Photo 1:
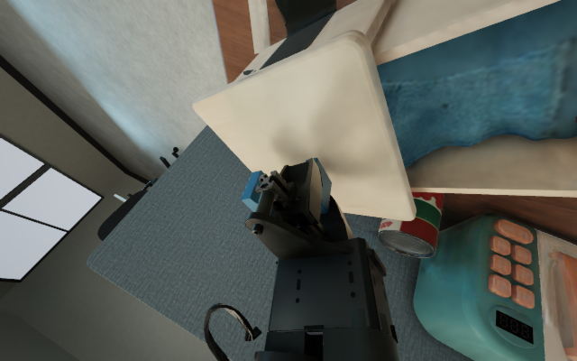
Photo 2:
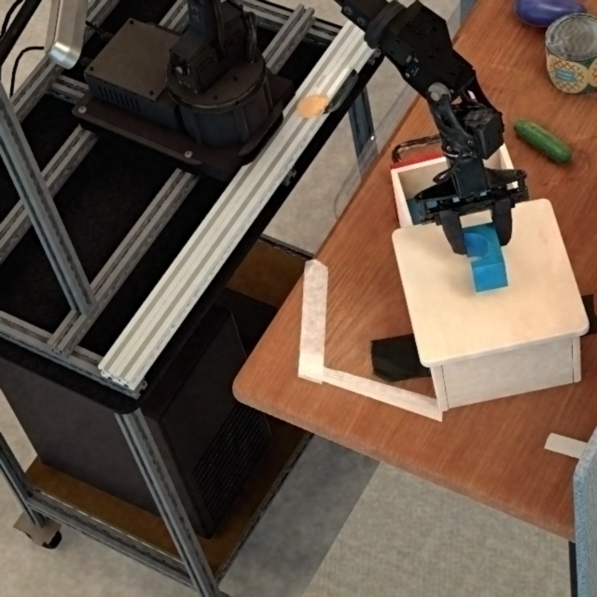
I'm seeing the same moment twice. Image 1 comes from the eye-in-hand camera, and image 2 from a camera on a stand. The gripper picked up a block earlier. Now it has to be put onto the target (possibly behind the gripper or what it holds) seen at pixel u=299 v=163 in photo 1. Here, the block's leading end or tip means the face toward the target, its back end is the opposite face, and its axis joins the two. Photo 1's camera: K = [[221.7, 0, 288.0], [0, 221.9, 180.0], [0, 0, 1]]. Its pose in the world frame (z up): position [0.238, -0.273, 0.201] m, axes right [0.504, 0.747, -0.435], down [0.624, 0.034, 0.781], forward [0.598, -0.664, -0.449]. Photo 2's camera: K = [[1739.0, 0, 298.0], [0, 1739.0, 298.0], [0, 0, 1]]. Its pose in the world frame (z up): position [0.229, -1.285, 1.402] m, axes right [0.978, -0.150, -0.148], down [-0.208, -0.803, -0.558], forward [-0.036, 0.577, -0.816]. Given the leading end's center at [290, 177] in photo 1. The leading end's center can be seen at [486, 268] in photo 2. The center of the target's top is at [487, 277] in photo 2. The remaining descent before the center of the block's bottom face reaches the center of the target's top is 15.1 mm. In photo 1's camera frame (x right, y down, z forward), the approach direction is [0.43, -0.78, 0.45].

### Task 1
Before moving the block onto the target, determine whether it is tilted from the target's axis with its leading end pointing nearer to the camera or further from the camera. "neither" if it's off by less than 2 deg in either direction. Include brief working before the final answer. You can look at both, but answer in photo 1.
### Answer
If it were straight, the block would be seen about 62° from end-on
It's seen about 51° from end-on
Its back end leans 62 - 51 = 11° nearer to the camera, so its leading end points further from the camera
=> further
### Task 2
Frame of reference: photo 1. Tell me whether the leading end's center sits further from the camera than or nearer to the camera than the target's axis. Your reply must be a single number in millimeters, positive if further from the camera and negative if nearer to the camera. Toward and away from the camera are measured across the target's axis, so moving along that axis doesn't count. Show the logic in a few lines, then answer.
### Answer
Photo 1: leading end at [290, 177], target at [299, 163]
Photo 2: leading end at [486, 268], target at [487, 277]
Let g be the gap along the axis, d the offset away from photo 1's camera, and s the offset to the right in photo 1
s ≈ -0.9 mm
In photo 1 it looks 13.2 mm out along the axis: 0.85 g + 0.53 d = 13.2
In photo 2 it looks 7.7 mm out along the axis: 0.57 g - 0.53 d + 0.62 s = 7.7
Solving: g = 15.1 mm, d = 0.7 mm
=> +0.7
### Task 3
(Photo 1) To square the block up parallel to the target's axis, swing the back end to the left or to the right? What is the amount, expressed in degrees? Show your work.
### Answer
Leading end at [290, 177]
10 mm back along its center line: [287, 186]
If it were straight, that would be at [285, 187]
The difference has a component of 2.2 px to the right
At about 1.28 px/mm, that's 2.2 / 1.28 = 1.7 mm
Its back end leans asin(1.7 / 10) = 10° that way, so its leading end points to the left
=> left, 10 deg
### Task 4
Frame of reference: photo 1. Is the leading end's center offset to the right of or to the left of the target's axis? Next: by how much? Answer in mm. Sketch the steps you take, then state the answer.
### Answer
Leading end at [290, 177], target at [299, 163]
Gap along the axis ≈ 15.1 mm
Pushed straight on, it lands at [298, 163]
Its miss has a component of 1.1 px to the left
Scale that way ≈ 1.2 px/mm
Offset = 1.1 / 1.2 = 0.9 mm
=> left, 0.9 mm
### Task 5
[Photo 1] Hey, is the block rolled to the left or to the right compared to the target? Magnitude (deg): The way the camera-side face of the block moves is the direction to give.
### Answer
right, 1 deg
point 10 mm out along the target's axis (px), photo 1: [294, 172]
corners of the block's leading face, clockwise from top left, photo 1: [251, 172], [317, 156], [332, 182], [270, 192]
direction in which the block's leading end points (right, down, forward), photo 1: [0.22, -0.76, 0.61]
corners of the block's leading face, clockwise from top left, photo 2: [465, 251], [497, 245], [508, 286], [476, 293]
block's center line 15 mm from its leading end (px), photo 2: [484, 256]
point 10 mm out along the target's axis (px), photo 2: [486, 271]
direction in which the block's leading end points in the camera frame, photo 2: [0.19, 0.75, 0.63]
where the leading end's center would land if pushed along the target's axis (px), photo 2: [487, 278]
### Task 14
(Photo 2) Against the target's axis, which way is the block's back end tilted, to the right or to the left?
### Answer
left
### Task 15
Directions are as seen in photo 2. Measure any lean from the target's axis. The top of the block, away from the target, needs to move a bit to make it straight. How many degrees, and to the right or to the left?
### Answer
2° to the right
